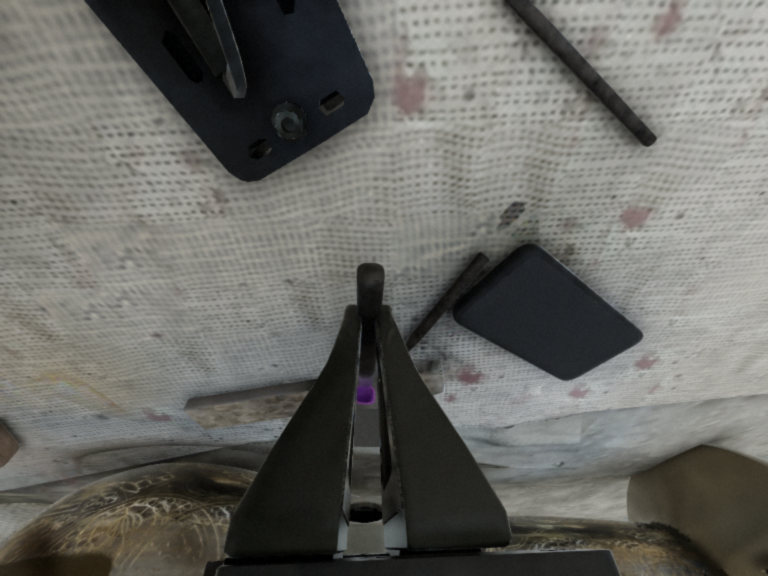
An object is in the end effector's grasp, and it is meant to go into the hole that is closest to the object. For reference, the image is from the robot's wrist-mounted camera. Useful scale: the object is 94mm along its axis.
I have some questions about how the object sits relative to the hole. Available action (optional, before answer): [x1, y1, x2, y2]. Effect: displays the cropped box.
[310, 330, 410, 430]
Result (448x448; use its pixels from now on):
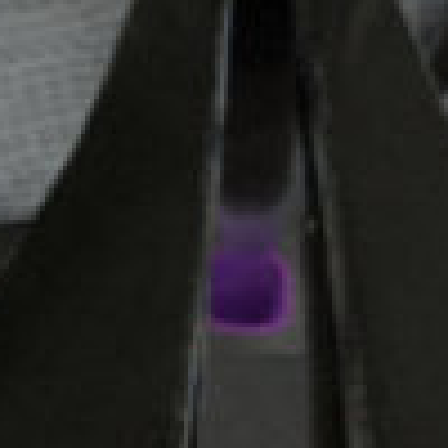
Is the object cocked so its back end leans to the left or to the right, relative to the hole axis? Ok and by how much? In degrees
4 degrees left
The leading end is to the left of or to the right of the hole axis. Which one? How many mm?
0.6 mm left
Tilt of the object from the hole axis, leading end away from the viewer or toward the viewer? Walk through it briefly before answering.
If it were straight, the object would be seen about 34° from end-on
It's seen about 21° from end-on
Its back end leans 34 - 21 = 13° toward the viewer, so its leading end points away from the viewer
So: Away
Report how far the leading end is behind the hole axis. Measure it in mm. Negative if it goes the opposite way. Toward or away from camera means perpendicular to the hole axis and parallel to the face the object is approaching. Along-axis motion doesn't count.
2.7
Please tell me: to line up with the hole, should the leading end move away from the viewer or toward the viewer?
Toward
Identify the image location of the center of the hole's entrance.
[244, 289]
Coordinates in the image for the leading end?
[248, 247]
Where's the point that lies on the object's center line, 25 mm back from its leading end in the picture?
[252, 160]
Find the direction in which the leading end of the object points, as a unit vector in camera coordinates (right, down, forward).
[-0.06, 0.63, 0.77]
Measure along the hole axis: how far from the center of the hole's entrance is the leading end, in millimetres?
4.8 mm
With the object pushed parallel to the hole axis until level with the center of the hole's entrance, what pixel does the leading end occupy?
[243, 269]
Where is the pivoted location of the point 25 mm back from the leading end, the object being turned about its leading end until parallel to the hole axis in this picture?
[278, 120]
